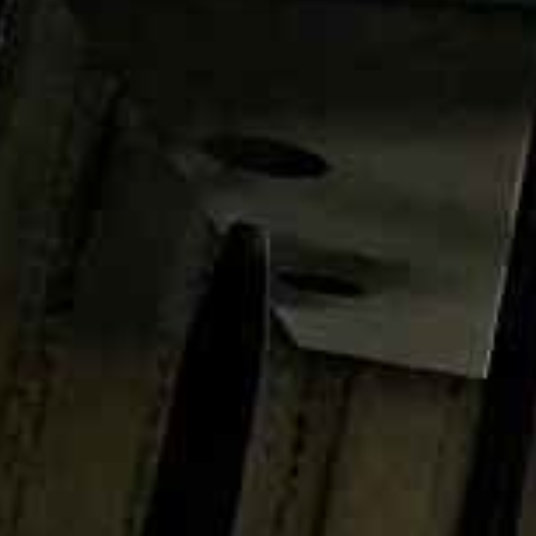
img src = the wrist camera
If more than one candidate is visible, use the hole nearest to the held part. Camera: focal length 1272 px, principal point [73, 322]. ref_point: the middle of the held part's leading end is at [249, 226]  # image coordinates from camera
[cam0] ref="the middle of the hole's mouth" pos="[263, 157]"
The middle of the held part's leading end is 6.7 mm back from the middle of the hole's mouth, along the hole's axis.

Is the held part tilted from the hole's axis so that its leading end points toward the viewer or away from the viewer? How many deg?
toward, 2 degrees
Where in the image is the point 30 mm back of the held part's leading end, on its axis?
[189, 522]
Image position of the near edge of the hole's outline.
[267, 138]
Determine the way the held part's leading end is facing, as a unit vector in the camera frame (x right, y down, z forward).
[0.21, -0.97, 0.10]
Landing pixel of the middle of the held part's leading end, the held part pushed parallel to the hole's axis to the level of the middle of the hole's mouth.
[263, 162]
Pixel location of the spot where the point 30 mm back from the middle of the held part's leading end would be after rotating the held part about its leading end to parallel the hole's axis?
[189, 522]
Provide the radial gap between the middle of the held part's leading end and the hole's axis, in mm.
2 mm
